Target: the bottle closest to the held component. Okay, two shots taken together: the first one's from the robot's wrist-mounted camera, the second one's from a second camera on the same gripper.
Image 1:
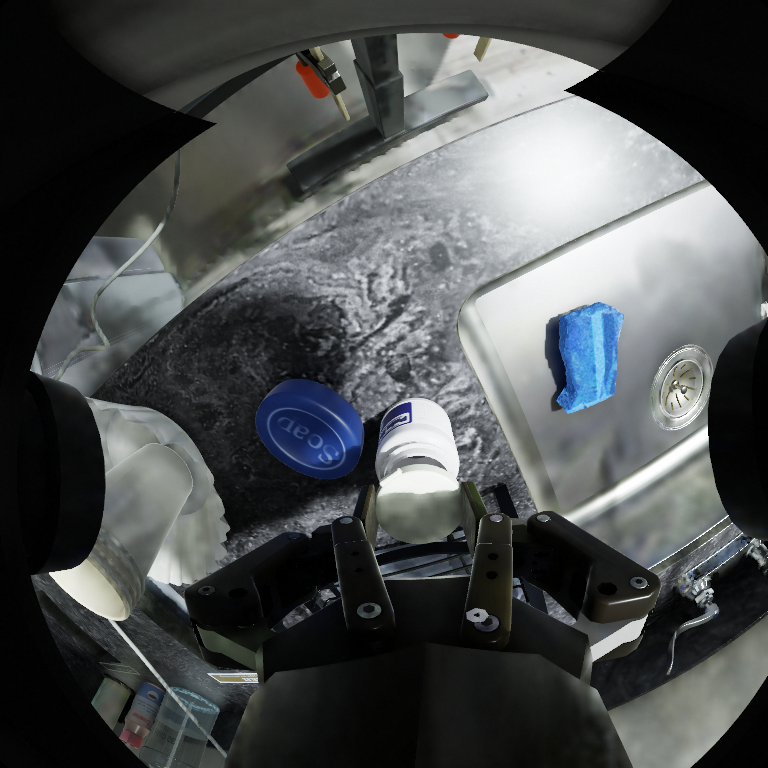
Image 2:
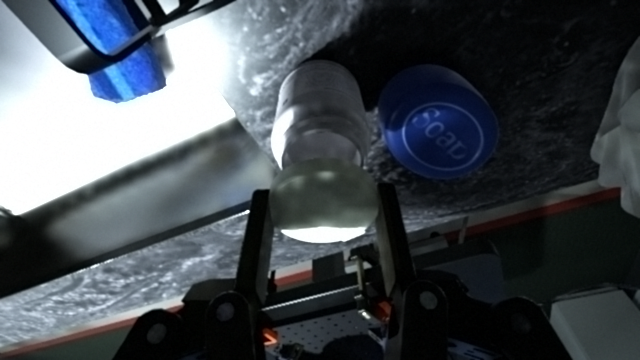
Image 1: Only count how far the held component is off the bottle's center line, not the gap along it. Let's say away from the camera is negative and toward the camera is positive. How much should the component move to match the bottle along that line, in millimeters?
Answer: -1.6 mm

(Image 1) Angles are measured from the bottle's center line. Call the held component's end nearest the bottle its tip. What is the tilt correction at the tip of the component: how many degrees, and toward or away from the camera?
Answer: 4° toward the camera
